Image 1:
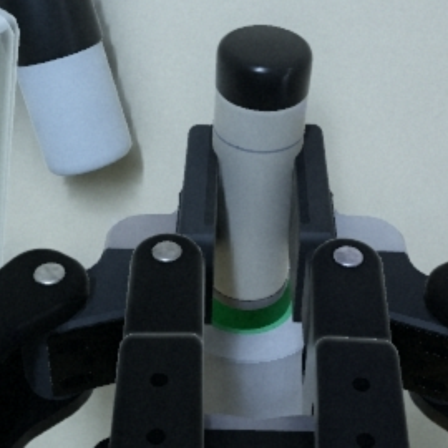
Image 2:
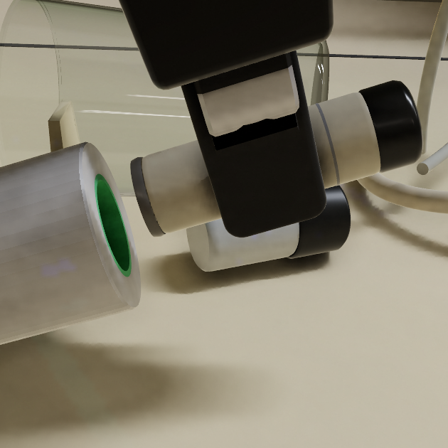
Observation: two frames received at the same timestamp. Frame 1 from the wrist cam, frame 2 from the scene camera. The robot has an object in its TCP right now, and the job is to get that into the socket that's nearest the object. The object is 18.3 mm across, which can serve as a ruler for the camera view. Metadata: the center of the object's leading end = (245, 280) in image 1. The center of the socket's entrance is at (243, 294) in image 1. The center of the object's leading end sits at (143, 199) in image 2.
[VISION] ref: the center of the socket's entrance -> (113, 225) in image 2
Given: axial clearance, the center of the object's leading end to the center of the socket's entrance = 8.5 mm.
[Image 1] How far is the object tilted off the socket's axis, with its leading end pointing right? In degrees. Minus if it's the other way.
-0.5

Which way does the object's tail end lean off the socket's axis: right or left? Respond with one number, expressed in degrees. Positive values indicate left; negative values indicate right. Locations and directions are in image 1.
-0.5

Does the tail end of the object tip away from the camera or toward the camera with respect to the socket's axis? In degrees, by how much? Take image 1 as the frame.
toward, 0.8°

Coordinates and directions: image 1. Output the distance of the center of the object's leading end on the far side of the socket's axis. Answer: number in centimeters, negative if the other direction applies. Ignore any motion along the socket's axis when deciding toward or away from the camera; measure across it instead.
-0.45
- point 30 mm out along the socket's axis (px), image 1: (251, 191)
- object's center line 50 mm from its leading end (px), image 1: (261, 90)
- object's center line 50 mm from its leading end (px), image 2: (363, 134)
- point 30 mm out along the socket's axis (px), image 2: (240, 189)
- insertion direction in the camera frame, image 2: [-0.96, 0.26, 0.12]
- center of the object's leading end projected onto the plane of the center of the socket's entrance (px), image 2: (107, 209)
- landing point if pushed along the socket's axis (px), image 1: (243, 308)
